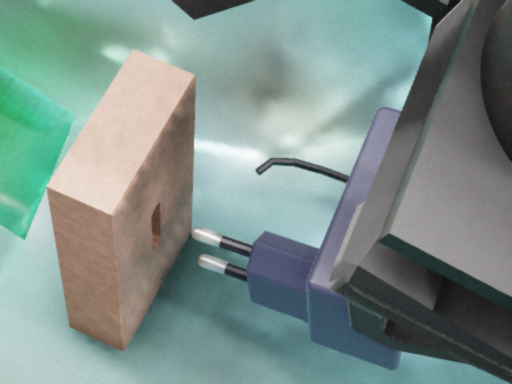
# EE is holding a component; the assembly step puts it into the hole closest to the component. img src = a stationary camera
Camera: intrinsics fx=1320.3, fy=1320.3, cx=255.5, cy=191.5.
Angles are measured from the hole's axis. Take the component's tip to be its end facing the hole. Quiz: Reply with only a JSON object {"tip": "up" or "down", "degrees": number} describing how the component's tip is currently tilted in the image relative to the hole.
{"tip": "down", "degrees": 4}
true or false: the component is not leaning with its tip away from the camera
false
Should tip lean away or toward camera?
toward
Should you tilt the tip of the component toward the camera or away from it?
toward
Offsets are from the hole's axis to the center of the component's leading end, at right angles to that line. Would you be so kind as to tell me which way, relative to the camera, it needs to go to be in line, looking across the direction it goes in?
Toward the camera
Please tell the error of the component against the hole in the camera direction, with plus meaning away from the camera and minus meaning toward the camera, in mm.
+4.6 mm
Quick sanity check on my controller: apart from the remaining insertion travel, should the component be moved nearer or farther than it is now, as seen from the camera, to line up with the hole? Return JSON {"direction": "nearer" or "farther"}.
{"direction": "nearer"}
